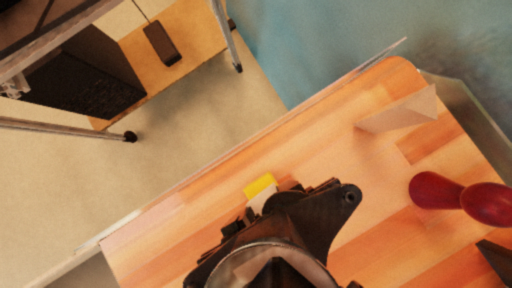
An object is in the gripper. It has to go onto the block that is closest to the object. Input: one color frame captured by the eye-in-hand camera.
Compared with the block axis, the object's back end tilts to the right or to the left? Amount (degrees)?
Hard to tell from this view: somewhere between 14.0° left and 23.0° right. I'd look again from closer, or from another side.
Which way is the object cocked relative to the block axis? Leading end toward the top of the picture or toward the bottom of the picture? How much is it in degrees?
Hard to tell from this view: somewhere between 30.0° up and 6.0° down. I'd look again from closer, or from another side.
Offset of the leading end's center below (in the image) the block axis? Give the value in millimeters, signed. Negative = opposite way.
6.9
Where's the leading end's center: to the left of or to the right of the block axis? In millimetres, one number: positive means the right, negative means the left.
6.0
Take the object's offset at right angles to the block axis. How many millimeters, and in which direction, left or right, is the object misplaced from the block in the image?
6.0 mm, right
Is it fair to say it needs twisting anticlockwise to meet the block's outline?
No
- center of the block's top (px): (264, 195)
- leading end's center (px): (270, 205)
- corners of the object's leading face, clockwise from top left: (247, 201), (273, 181), (294, 209), (268, 229)
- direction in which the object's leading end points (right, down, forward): [0.10, 0.08, 0.99]
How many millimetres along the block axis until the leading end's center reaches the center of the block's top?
Hard to tell from nearly end-on: about 5 to 23 mm. A side view would settle it.
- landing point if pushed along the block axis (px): (270, 202)
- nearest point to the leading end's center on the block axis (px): (264, 197)
